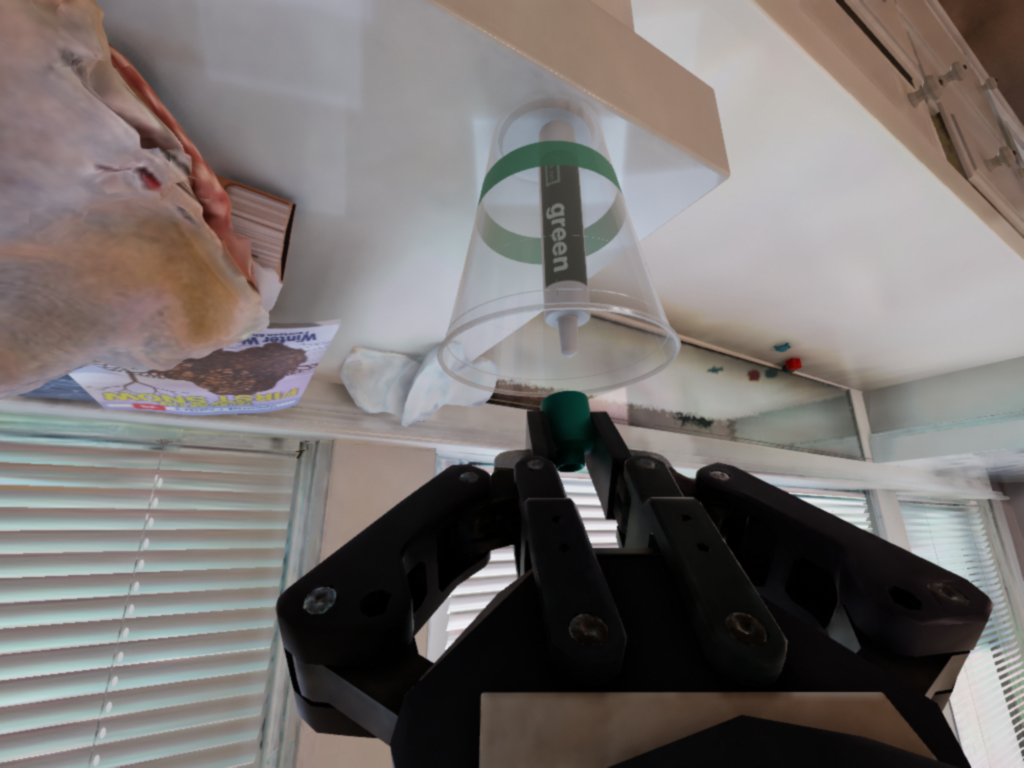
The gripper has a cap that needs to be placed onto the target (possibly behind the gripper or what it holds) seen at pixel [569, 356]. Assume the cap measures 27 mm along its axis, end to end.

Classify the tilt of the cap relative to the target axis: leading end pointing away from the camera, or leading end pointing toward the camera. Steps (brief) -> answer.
Leading end at [563, 400]
20 mm back along its center line: [568, 449]
If it were straight, that would be at [566, 452]
The difference has a component of 2.1 px toward the camera
At about 0.47 px/mm, that's 2.1 / 0.47 = 4.5 mm
Its rear end leans asin(4.5 / 20) = 13° that way, so its leading end points away from the camera
Answer: away
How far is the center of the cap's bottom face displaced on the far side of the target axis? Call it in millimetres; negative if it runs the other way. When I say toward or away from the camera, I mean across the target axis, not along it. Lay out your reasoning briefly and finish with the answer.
Leading end at [563, 400], target at [569, 356]
Gap along the axis ≈ 15.6 mm
Pushed straight on, it lands at [562, 363]
Its miss has a component of 6.5 px away from the camera
Scale that way ≈ 0.93 px/mm
Offset = 6.5 / 0.93 = 7.0 mm
Answer: 7.0
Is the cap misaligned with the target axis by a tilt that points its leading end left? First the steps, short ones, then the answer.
Leading end at [563, 400]
20 mm back along its center line: [568, 449]
If it were straight, that would be at [566, 452]
The difference has a component of 2.1 px right
At about 2.75 px/mm, that's 2.1 / 2.75 = 0.8 mm
Its rear end leans asin(0.8 / 20) = 2° that way, so its leading end points left
Answer: yes
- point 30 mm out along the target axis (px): [573, 433]
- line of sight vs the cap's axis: 61 degrees
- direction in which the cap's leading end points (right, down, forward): [-0.02, -0.86, 0.52]
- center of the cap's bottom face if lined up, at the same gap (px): [571, 395]
